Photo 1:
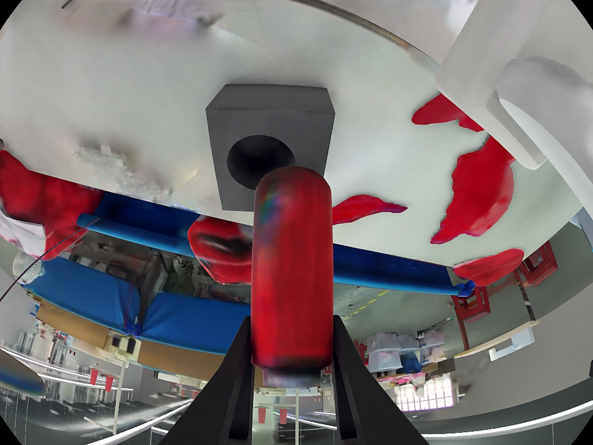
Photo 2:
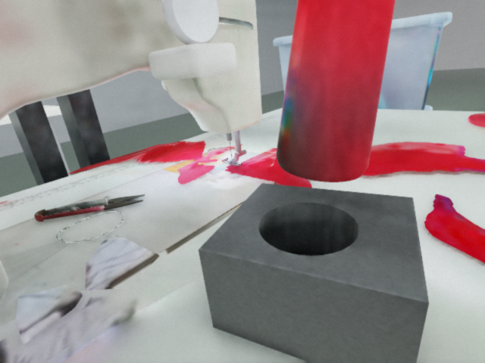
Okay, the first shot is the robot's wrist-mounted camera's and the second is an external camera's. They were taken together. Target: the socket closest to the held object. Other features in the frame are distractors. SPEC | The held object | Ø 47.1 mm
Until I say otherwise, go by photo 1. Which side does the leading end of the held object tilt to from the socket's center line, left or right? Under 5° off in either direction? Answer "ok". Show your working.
Leading end at (293, 191)
50 mm back along its center line: (292, 265)
If it were straight, that would be at (292, 259)
The difference has a component of 2.0 px right
At about 1.97 px/mm, that's 2.0 / 1.97 = 1.0 mm
Its back end leans asin(1.0 / 50) = 1° that way, so its leading end points left
So: ok

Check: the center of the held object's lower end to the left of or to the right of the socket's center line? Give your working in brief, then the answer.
Leading end at (293, 191), socket at (260, 165)
Gap along the axis ≈ 24.2 mm
Pushed straight in, it lands at (293, 168)
Its miss has a component of 33.2 px right
Scale that way ≈ 1.43 px/mm
Offset = 33.2 / 1.43 = 23.2 mm
So: Right

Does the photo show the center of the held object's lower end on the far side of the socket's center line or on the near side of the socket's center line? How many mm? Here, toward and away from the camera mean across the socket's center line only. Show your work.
Photo 1: leading end at (293, 191), socket at (260, 165)
Photo 2: leading end at (319, 164), socket at (306, 224)
Let g be the gap along the axis, d the offset away from photo 1's camera, and s the offset to the right in photo 1
s ≈ 23.2 mm
In photo 1 it looks 12.3 mm out along the axis: 0.6 g + 0.8 d - 0.09 s = 12.3
In photo 2 it looks 32.2 mm out along the axis: 0.85 g - 0.16 d + 0.51 s = 32.2
Solving: g = 24.0 mm, d = 0.0 mm
So: 0.0 mm

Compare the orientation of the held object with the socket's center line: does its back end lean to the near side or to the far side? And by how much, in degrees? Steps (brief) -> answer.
If it were straight, the held object would be seen about 42° from end-on
It's seen about 49° from end-on
Its back end leans 49 - 42 = 7° to the far side, so its leading end points to the near side
So: Far side, 7°
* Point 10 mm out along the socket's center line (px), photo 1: (259, 174)
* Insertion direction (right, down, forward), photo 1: [0.00, -0.76, 0.65]
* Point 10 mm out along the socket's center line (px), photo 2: (306, 207)
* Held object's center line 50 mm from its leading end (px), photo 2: (334, 63)
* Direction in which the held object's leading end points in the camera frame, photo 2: [-0.02, 0.90, 0.43]
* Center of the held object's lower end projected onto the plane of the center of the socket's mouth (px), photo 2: (319, 204)

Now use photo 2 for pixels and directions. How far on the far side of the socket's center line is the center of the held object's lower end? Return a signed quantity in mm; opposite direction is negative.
22.3

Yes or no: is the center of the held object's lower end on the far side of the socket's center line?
Yes
